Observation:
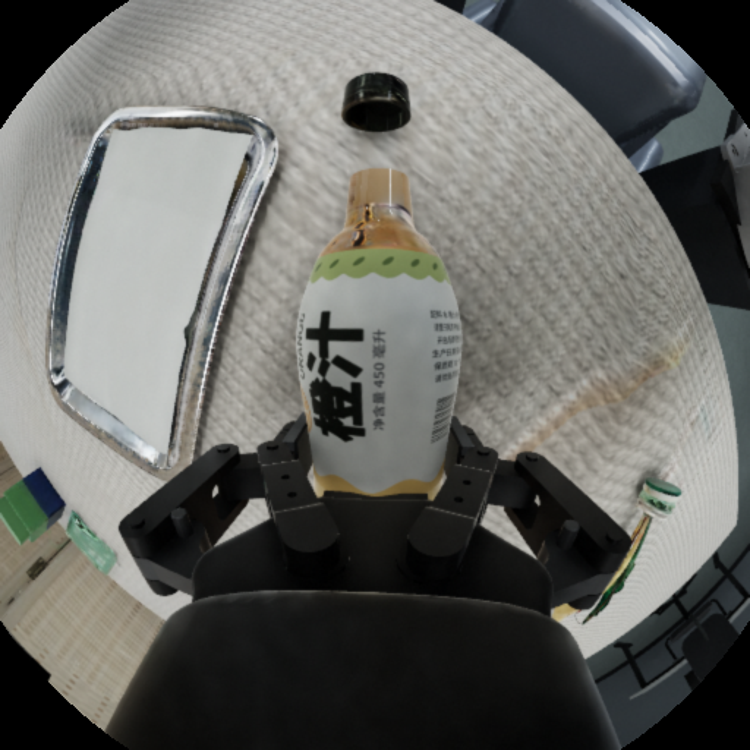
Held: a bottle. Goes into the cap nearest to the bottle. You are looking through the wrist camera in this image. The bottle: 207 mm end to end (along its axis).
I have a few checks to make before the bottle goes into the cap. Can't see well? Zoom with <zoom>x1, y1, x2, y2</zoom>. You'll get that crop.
<zoom>200, 30, 610, 440</zoom>
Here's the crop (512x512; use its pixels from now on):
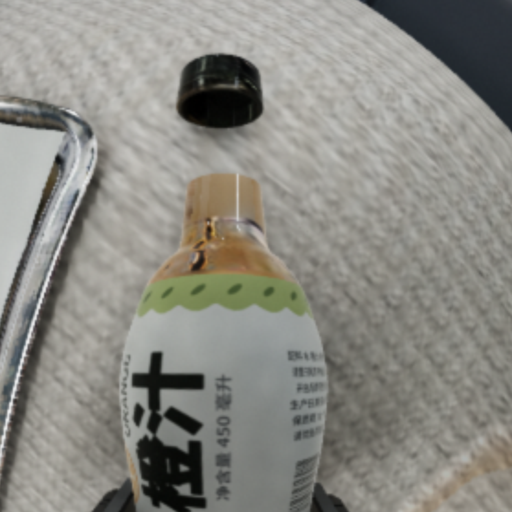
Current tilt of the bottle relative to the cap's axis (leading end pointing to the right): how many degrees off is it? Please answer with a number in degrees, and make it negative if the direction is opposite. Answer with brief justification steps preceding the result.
Leading end at x=223, y=188
50 mm back along its center line: x=223, y=324
If it were straight, that would be at x=221, y=325
The difference has a component of 2.0 px to the right
At about 2.94 px/mm, that's 2.0 / 2.94 = 0.7 mm
Its rear end leans asin(0.7 / 50) = 1° that way, so its leading end points to the left
Final answer: -1
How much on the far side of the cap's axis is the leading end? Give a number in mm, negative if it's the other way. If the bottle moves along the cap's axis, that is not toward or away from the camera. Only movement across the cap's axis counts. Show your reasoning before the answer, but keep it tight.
Leading end at x=223, y=188, cap at x=219, y=109
Gap along the axis ≈ 33.5 mm
Pushed straight in, it lands at x=224, y=112
Its miss has a component of 2.6 px further from the camera
Scale that way ≈ 1.29 px/mm
Offset = 2.6 / 1.29 = 2.0 mm
Final answer: 2.0
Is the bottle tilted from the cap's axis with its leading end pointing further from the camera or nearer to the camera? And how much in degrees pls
Further, 4°
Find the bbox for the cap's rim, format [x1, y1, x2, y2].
[180, 90, 258, 127]
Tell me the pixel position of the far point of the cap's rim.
x=219, y=127
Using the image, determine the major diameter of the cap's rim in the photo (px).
78 px
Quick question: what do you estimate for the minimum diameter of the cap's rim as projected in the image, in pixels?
37 px
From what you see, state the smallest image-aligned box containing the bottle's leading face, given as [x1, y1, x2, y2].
[186, 173, 261, 202]
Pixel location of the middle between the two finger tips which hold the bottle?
x=222, y=504
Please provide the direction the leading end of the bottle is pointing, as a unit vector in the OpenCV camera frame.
[0.00, -0.98, -0.19]
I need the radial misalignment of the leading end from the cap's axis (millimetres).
2.7 mm
